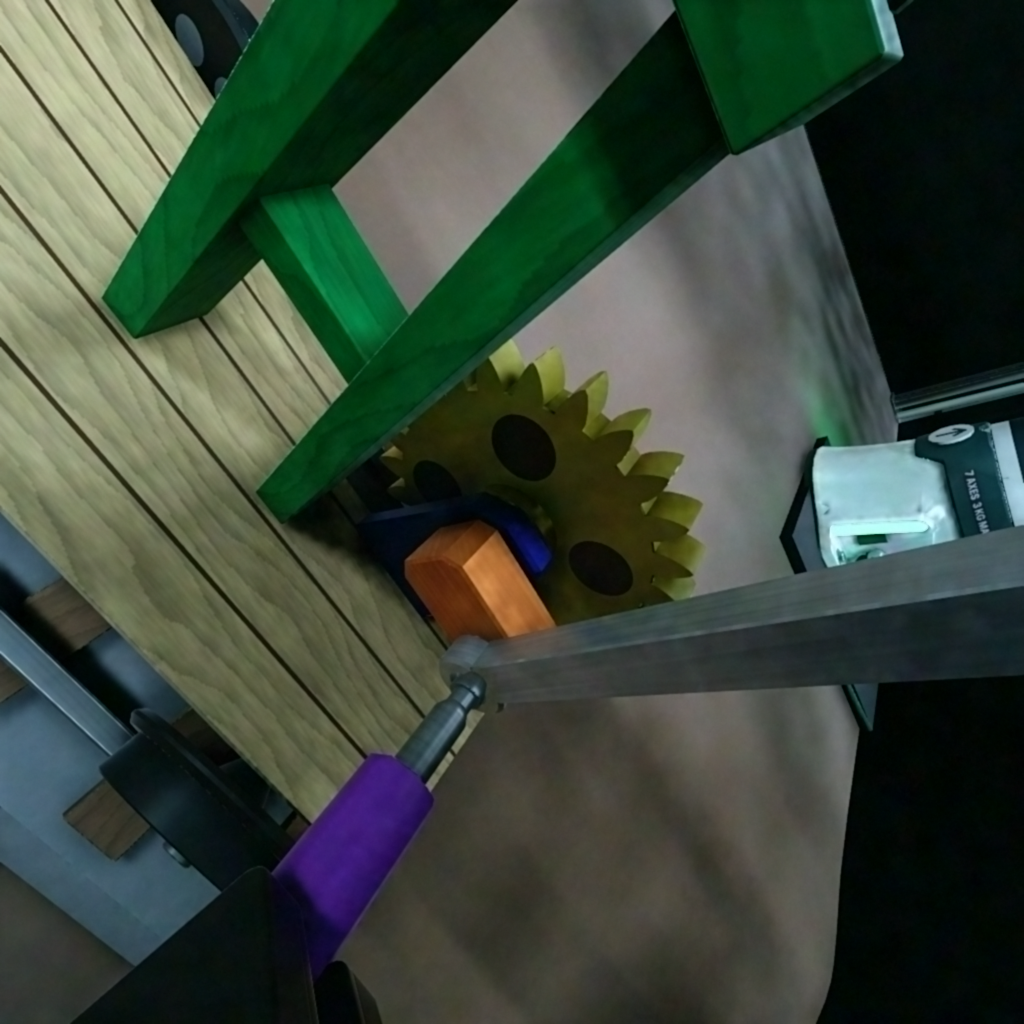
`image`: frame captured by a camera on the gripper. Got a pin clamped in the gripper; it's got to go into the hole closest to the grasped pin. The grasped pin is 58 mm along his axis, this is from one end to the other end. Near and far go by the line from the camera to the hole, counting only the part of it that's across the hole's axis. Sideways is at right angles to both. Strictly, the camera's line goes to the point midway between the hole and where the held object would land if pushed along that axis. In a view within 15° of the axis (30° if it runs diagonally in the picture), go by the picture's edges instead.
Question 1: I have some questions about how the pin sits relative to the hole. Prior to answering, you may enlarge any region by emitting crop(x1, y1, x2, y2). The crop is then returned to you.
crop(290, 590, 600, 900)
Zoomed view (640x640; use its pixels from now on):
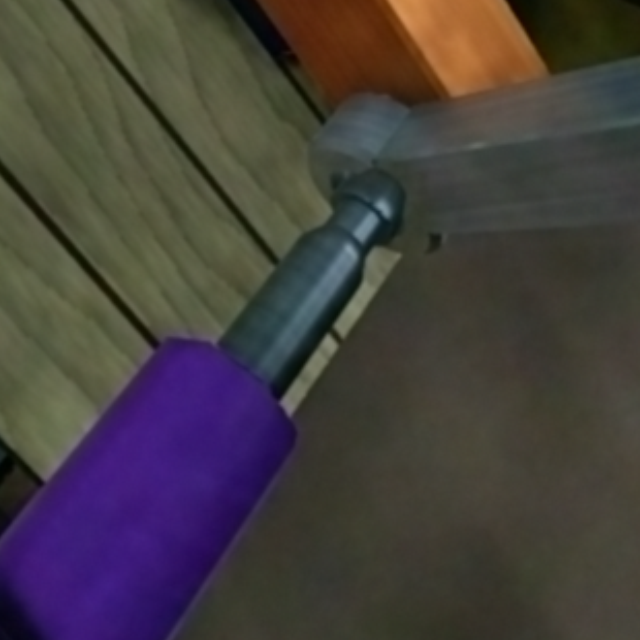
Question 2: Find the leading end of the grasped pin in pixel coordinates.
(385, 185)
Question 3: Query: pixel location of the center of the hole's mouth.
(367, 202)
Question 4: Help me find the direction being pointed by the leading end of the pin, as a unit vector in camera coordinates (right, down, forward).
[0.49, -0.49, 0.73]
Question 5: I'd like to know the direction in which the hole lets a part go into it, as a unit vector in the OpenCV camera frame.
[0.53, -0.56, 0.63]
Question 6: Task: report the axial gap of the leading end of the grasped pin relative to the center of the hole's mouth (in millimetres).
1.9
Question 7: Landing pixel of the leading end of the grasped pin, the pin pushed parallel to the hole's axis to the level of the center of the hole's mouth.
(399, 168)
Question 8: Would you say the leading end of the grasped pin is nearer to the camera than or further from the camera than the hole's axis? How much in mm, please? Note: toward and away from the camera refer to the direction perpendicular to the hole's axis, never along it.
9.9 mm nearer
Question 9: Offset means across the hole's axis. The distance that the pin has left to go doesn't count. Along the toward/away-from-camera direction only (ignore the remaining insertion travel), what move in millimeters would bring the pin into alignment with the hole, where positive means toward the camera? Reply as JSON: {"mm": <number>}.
{"mm": -9.9}
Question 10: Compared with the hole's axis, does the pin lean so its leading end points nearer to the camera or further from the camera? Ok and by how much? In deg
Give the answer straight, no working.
7° further
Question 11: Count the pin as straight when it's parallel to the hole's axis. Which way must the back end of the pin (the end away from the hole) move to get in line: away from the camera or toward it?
Away from the camera
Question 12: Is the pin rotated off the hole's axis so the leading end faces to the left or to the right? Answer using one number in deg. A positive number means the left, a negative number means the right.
0
